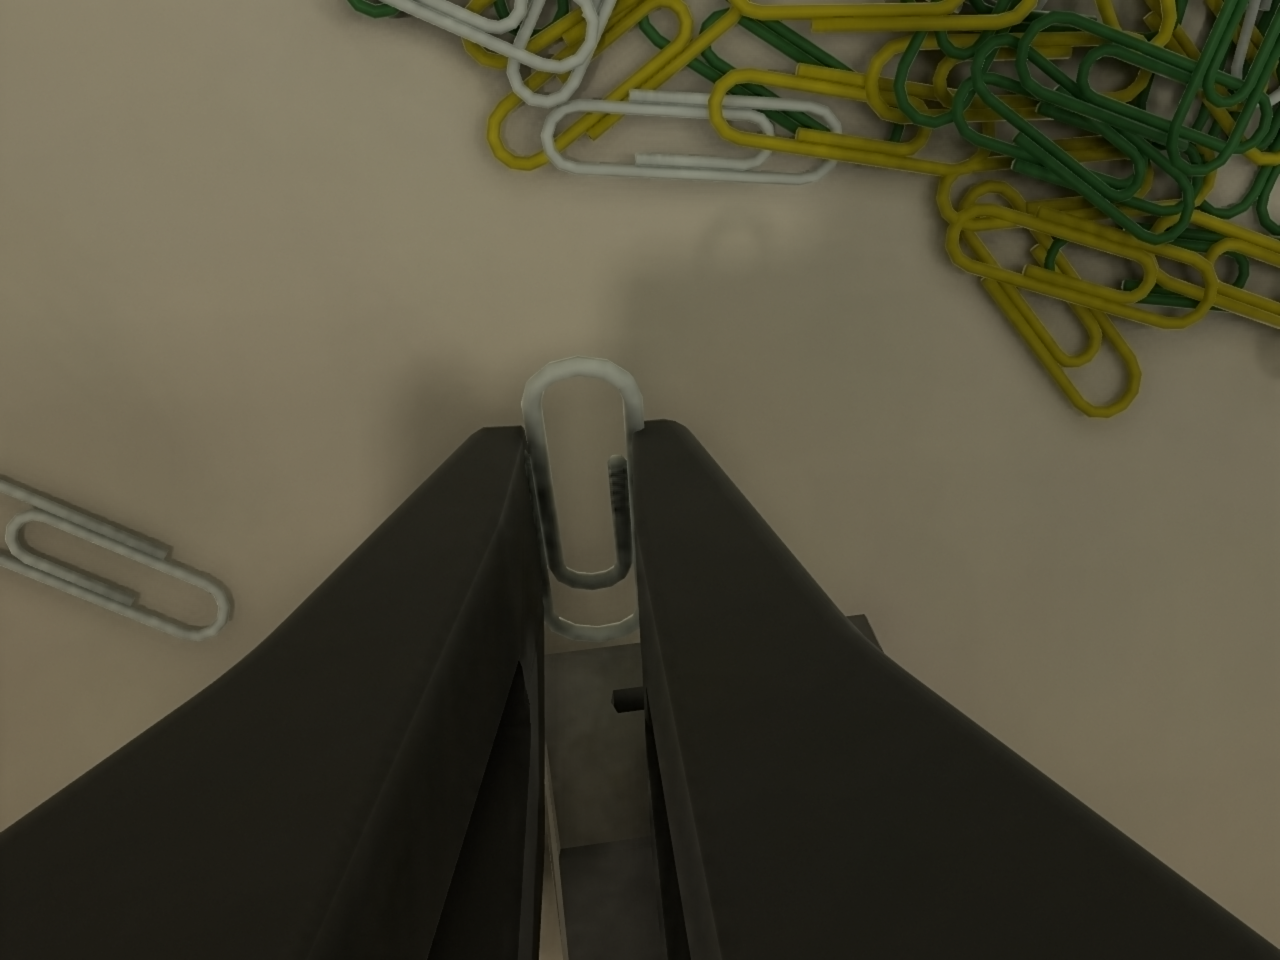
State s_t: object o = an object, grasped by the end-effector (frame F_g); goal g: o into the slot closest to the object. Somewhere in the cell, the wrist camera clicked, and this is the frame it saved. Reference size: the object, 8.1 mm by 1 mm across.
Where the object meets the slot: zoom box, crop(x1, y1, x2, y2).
crop(350, 240, 930, 820)
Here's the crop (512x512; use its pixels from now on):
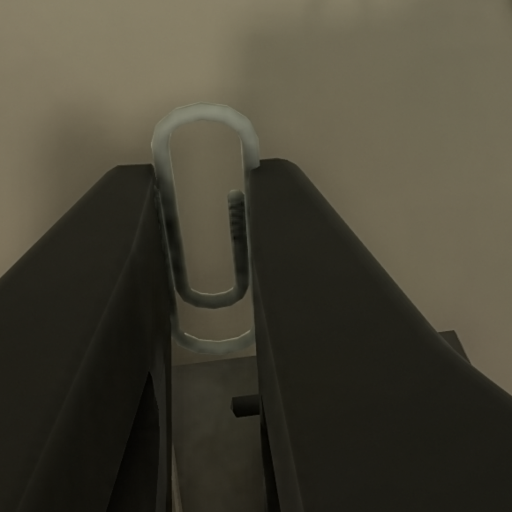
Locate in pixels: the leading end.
[219, 351]
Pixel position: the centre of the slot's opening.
[286, 400]
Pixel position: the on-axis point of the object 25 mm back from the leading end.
[196, 150]
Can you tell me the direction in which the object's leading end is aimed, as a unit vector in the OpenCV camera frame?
[0.04, 0.62, 0.79]
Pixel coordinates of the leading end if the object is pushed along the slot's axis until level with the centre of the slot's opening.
[223, 407]
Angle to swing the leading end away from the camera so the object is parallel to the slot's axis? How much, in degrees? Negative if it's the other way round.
-19
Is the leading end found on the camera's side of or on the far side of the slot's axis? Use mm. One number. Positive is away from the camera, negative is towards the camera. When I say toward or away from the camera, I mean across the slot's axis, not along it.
-0.4
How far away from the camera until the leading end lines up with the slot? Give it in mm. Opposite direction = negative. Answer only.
0.4
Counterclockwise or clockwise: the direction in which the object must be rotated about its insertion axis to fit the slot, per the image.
counterclockwise
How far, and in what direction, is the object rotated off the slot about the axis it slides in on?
7 degrees clockwise
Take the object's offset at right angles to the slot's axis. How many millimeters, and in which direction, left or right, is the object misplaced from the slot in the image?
5.3 mm, left
